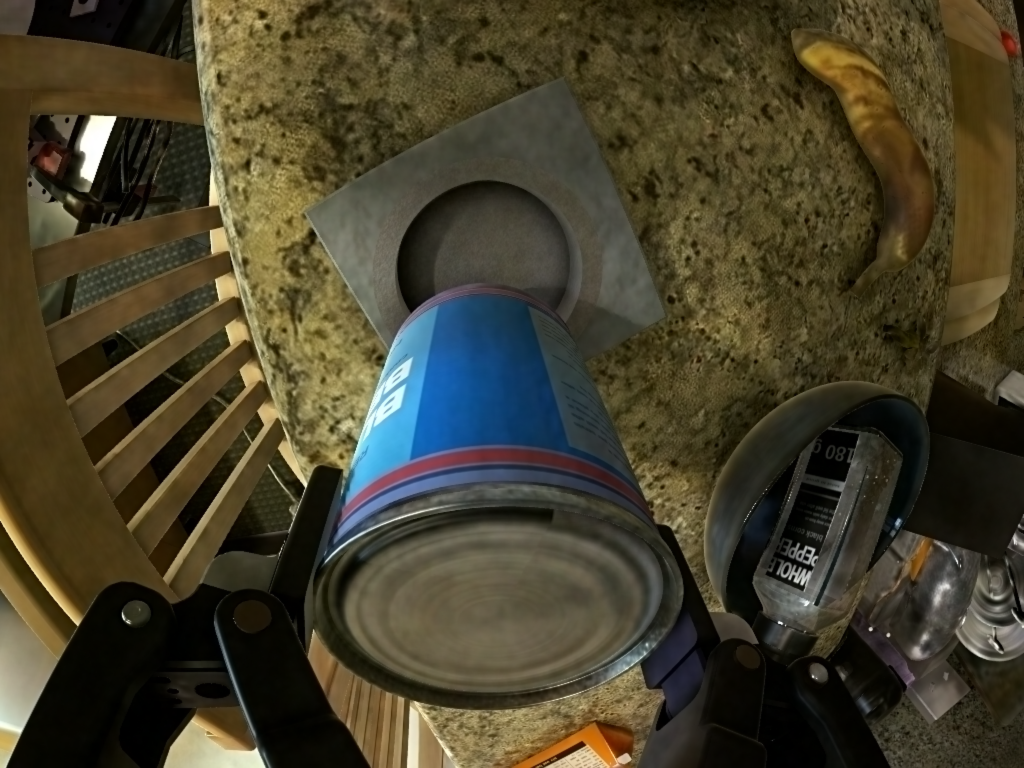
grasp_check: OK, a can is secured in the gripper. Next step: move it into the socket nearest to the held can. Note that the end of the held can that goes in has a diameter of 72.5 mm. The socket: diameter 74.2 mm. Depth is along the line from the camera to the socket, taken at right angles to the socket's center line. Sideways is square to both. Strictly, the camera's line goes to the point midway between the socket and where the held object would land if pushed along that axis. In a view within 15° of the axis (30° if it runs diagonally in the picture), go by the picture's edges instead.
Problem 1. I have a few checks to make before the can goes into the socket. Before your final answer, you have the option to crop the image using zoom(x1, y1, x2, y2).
zoom(300, 0, 930, 630)
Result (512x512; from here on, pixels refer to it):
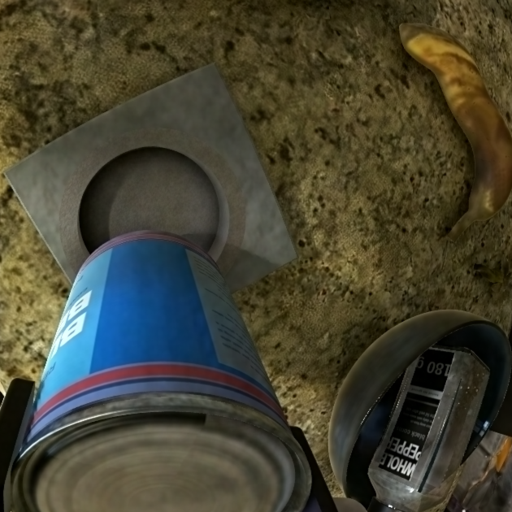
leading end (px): (149, 303)
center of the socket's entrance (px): (155, 223)
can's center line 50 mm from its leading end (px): (152, 366)
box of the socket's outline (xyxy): [77, 146, 229, 296]
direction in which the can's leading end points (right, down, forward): [-0.07, -0.47, 0.88]
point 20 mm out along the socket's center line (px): (161, 231)
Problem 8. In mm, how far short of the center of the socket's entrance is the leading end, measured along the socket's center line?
Hard to tell from nearly end-on: roughly 0 to 18 mm. A side view would help.
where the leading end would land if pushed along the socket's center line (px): (145, 291)
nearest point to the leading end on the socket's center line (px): (159, 229)
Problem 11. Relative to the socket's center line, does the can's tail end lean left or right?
left
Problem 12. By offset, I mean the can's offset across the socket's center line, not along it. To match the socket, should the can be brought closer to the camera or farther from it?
Closer
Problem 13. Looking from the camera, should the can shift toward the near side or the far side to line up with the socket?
Near side
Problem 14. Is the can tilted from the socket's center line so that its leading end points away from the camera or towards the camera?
towards
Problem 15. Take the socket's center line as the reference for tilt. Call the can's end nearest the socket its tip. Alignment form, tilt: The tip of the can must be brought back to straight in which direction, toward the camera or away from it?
The tip must be brought back 2° away from the camera.
